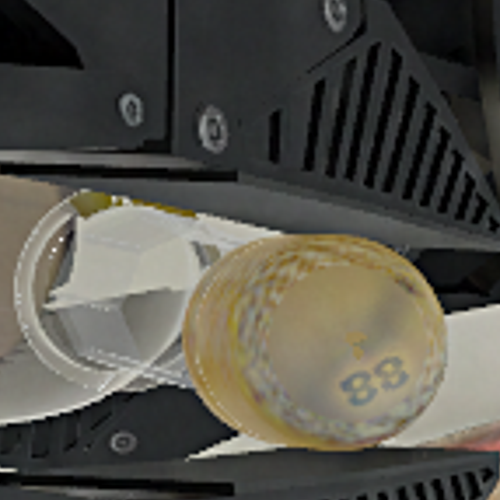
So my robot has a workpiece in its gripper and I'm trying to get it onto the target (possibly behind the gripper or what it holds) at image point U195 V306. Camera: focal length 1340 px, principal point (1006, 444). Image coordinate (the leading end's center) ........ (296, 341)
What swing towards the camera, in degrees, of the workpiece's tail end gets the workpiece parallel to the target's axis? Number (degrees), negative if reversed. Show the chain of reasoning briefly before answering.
If it were straight, the workpiece would be seen about 41° from end-on
It's seen about 24° from end-on
Its tail end leans 41 - 24 = 17° closer to the camera, so its leading end points farther from the camera
Answer: -17
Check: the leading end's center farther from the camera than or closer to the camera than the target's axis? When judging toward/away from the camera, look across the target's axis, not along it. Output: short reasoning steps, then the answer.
Leading end at (296, 341), target at (195, 306)
Gap along the axis ≈ 17.5 mm
Pushed straight on, it lands at (212, 322)
Its miss has a component of 20.7 px farther from the camera
Scale that way ≈ 6.17 px/mm
Offset = 20.7 / 6.17 = 3.4 mm
Answer: farther
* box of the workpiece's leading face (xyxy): [180, 235, 398, 445]
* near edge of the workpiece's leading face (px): (182, 319)
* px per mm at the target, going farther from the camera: 6.3
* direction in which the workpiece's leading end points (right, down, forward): [-0.78, -0.07, 0.62]
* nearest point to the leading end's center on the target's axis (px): (279, 324)
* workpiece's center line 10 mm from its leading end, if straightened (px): (346, 352)
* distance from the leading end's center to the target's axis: 3.8 mm
